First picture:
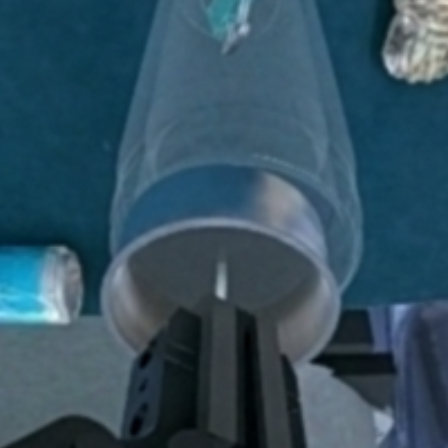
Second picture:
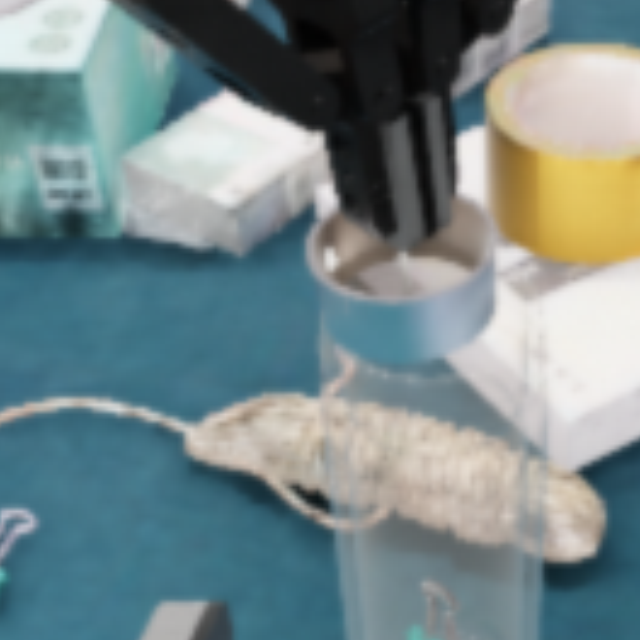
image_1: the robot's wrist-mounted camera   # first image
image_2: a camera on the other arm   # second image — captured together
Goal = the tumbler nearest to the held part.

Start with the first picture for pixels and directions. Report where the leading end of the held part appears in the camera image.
(222, 248)
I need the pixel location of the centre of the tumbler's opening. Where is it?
(236, 256)
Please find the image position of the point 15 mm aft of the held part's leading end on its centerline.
(220, 291)
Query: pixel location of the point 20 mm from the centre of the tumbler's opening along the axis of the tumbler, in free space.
(236, 317)
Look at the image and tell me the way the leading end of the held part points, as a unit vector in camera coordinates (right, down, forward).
[0.00, -0.42, 0.91]
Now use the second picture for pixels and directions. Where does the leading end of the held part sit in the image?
(409, 306)
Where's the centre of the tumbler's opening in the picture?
(431, 309)
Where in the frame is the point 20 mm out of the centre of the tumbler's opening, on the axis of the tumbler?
(429, 249)
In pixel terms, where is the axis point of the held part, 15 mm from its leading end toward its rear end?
(404, 261)
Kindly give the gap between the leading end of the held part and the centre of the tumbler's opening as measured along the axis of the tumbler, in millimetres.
2.8 mm
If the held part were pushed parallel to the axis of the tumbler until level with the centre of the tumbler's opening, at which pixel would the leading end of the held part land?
(410, 314)
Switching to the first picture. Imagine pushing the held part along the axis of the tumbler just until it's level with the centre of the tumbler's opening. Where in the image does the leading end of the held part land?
(222, 240)
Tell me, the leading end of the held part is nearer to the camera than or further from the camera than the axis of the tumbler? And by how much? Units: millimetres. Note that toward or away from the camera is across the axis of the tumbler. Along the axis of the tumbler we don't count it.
nearer, 5.3 mm
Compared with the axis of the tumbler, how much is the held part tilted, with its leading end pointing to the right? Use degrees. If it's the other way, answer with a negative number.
1
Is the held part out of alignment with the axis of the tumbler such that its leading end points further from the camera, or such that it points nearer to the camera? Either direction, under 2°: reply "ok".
further
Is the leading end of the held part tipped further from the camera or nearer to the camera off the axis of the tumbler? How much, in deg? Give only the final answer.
further, 3°
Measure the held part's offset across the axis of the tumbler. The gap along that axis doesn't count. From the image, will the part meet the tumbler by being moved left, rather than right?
No
